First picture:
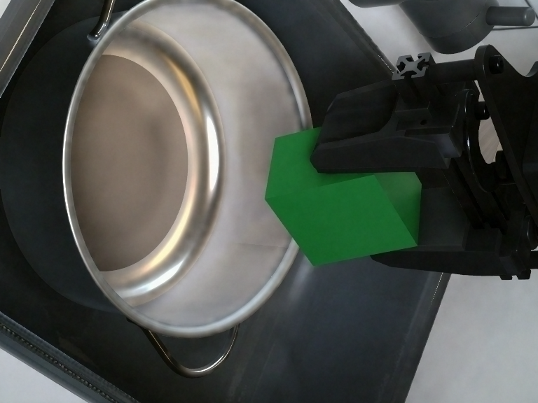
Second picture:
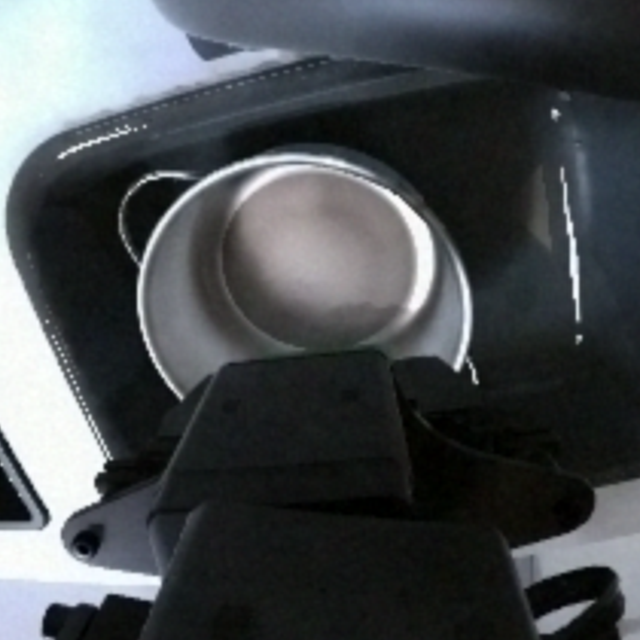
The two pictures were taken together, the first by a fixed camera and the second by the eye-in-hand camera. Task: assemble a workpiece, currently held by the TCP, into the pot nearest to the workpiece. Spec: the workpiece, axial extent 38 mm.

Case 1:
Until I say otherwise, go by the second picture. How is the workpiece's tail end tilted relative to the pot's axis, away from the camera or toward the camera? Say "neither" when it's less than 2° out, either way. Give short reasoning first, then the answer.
Leading end at [330, 391]
10 mm back along its center line: [328, 399]
If it were straight, that would be at [327, 410]
The difference has a component of 10.2 px toward the camera
At about 2.8 px/mm, that's 10.2 / 2.8 = 3.6 mm
Its tail end leans asin(3.6 / 10) = 21° that way, so its leading end points away from the camera
=> Toward
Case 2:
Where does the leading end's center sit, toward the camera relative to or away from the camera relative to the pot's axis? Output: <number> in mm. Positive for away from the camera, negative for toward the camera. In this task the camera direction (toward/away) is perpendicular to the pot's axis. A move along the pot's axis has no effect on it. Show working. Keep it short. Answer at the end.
The second picture: leading end at [330, 391], pot at [299, 323]
The first picture: leading end at [294, 202], pot at [203, 164]
Let g be the gap along the axis, d the offset away from the second picture's camera, and s the offset to the right in the second picture
s ≈ 14.1 mm
In the second picture it looks 17.6 mm out along the axis: 0.49 g + 0.87 d - 0.06 s = 17.6
In the first picture it looks 30.6 mm out along the axis: 0.7 g - 0.59 d + 0.4 s = 30.6
Solving: g = 36.3 mm, d = 0.8 mm
=> 0.8
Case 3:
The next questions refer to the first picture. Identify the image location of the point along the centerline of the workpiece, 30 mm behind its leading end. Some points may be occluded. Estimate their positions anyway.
[377, 184]
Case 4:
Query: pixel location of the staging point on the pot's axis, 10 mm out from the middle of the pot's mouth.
[223, 164]
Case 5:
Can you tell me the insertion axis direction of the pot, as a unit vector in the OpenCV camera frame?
[-0.74, -0.03, 0.67]
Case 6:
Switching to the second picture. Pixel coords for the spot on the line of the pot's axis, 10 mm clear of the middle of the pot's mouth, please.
[296, 337]
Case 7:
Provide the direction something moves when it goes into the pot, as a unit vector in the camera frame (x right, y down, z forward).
[0.14, -0.43, 0.89]
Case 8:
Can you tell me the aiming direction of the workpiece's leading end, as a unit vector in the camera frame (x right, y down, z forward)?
[0.09, -0.07, 0.99]
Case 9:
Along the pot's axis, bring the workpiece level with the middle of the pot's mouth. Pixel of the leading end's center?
[338, 333]
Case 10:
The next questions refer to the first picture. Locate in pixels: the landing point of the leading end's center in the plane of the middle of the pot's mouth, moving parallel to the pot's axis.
[217, 199]
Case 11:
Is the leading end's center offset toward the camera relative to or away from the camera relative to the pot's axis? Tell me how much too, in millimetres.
Away, 7.5 mm
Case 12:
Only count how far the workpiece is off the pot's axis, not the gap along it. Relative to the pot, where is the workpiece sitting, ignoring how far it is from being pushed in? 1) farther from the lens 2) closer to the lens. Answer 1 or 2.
1
